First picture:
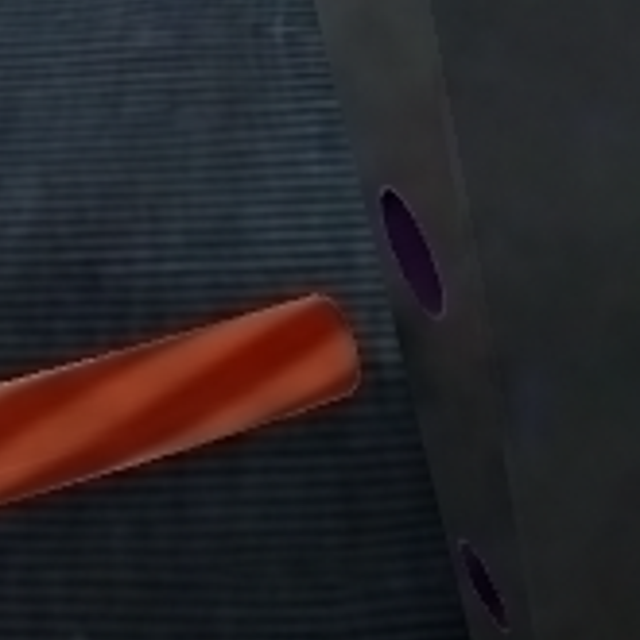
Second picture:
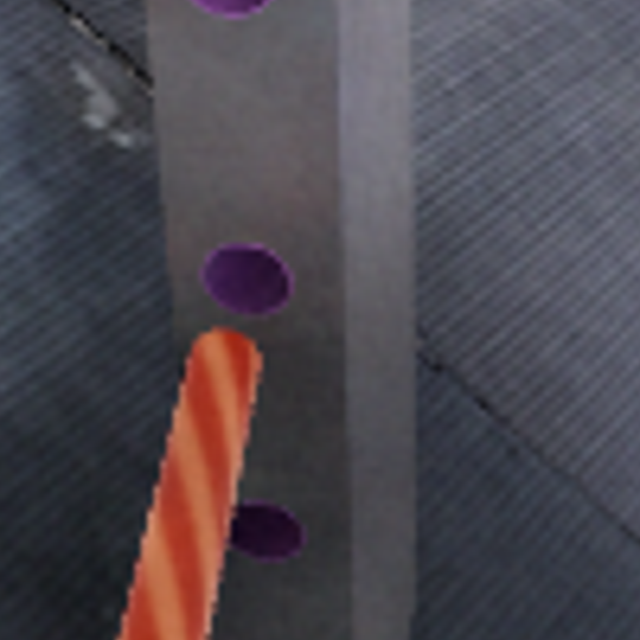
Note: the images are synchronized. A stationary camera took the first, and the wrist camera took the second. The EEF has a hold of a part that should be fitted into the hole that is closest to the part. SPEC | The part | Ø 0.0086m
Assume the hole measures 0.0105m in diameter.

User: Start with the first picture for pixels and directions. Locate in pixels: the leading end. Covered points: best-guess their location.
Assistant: (335, 344)
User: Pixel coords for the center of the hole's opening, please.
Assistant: (411, 253)
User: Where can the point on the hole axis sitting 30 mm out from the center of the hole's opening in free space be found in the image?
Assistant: (44, 401)
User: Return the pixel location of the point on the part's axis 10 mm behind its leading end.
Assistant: (220, 380)
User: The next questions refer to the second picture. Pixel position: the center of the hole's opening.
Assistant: (247, 279)
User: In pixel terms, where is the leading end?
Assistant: (225, 358)
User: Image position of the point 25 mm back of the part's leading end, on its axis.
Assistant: (201, 468)
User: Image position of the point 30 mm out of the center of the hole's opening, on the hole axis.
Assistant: (192, 446)
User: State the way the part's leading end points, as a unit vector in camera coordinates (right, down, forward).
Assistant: [0.09, -0.46, 0.88]
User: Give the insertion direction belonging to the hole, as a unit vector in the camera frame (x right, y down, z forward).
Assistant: [0.19, -0.62, 0.76]
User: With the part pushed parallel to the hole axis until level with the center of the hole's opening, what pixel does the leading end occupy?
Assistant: (238, 319)
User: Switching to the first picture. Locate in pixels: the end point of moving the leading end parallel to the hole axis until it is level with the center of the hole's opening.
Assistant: (418, 308)
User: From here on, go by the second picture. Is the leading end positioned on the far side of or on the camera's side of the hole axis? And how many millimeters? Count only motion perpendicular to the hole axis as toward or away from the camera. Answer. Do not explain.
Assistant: far side, 6.7 mm
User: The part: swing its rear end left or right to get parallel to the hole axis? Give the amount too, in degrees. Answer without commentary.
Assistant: left, 3 degrees
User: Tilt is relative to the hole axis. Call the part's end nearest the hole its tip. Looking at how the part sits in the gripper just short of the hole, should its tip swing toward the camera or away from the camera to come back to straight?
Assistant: Its tip should swing 13° toward the camera.
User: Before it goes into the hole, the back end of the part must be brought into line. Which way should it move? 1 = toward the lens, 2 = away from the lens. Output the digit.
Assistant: 2
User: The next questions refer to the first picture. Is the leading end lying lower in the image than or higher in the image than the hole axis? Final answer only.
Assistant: lower
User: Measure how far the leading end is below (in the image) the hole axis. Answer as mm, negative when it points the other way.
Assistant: 4.3
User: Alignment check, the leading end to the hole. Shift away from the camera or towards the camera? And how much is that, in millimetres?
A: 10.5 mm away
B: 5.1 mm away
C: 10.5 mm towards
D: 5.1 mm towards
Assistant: D
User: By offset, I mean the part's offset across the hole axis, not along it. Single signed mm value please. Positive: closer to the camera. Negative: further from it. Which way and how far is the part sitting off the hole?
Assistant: -5.1
